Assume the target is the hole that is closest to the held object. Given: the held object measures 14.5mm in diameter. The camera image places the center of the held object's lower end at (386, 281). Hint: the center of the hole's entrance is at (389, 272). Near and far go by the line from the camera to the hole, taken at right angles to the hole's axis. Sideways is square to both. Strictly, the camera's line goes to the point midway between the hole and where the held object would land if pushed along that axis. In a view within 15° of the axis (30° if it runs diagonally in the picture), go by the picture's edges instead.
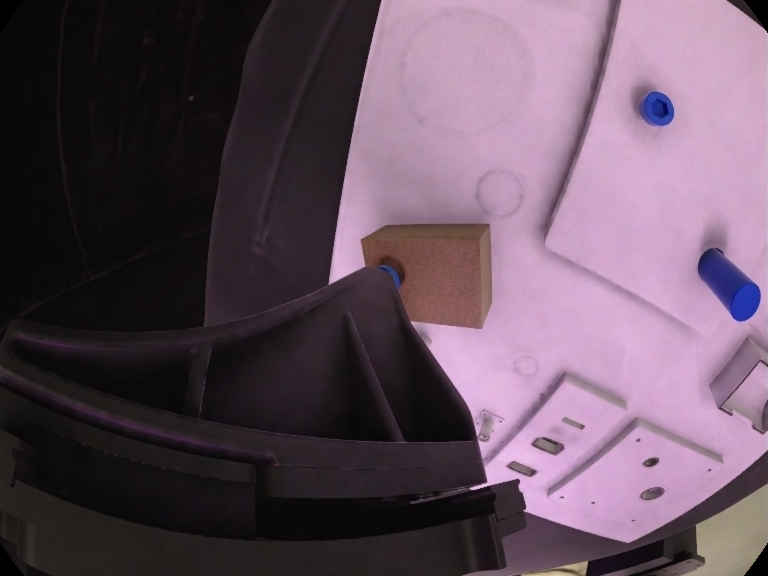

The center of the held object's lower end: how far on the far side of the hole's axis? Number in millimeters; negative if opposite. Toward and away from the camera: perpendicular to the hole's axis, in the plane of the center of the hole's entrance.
-6.9
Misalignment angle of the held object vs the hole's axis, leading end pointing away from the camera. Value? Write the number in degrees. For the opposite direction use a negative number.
-1
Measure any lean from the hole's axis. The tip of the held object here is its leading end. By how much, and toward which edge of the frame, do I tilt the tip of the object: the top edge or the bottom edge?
13° toward the top edge
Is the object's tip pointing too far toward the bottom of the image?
Yes
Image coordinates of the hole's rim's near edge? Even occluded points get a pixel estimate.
(400, 262)
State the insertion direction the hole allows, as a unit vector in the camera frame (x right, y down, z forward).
[0.46, -0.42, 0.78]
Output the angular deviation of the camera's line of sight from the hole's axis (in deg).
36
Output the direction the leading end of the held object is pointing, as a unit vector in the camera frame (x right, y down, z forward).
[0.60, -0.24, 0.76]
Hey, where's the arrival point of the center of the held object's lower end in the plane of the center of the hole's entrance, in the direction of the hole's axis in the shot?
(401, 268)
